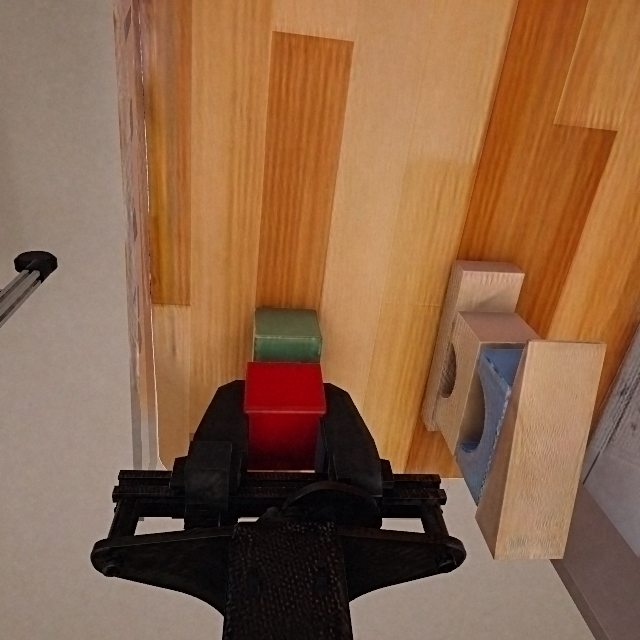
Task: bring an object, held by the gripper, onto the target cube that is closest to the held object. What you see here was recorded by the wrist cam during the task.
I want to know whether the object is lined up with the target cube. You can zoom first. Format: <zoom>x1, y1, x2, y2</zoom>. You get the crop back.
<zoom>180, 280, 350, 450</zoom>
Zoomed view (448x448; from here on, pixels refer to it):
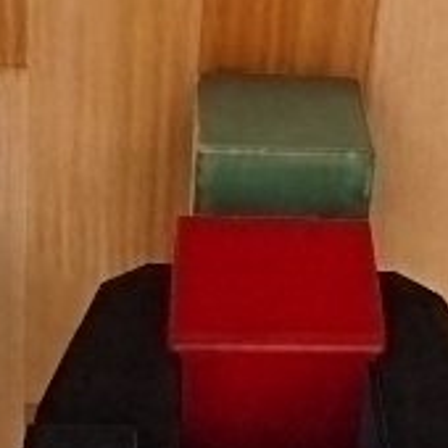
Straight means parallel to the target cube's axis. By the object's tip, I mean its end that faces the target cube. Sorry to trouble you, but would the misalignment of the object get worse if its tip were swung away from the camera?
No
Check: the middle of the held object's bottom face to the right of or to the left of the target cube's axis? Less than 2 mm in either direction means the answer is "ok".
left
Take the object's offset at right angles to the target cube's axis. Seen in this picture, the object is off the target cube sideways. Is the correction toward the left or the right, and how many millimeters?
Toward the right, 2.8 mm
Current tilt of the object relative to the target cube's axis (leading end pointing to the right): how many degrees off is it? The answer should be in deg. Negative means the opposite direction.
2
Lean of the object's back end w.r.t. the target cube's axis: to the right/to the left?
left
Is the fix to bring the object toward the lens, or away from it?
Away from the lens, 2.4 mm.
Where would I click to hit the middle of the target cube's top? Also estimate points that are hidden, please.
[280, 228]
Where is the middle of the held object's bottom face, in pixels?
[268, 293]
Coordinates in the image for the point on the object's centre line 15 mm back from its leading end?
[270, 359]
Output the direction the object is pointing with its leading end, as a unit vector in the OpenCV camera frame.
[-0.08, -0.51, 0.86]
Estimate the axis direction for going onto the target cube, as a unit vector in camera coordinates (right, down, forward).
[-0.11, -0.45, 0.89]
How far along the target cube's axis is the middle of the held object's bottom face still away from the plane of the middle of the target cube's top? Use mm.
22.0 mm
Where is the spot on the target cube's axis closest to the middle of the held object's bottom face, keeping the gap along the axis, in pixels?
[288, 305]
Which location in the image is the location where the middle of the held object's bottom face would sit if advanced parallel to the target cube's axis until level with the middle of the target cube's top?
[262, 217]
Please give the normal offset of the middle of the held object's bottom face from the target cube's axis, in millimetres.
3.7
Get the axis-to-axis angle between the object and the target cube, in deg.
4
